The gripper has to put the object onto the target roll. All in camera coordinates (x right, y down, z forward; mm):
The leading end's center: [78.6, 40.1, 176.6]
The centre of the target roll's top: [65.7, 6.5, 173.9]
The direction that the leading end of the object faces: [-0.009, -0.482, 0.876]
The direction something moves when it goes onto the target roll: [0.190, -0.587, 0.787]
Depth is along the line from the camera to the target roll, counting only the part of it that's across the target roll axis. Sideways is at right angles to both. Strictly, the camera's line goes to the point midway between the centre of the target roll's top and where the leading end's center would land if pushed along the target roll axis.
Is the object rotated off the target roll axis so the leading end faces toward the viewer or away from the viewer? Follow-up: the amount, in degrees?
Away, 4 deg
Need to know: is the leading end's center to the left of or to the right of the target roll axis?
Right
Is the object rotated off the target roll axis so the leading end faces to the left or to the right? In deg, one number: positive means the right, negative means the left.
-13
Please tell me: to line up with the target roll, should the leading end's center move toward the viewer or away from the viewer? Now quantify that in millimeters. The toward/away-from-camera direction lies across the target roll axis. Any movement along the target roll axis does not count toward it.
Toward, 32.3 mm
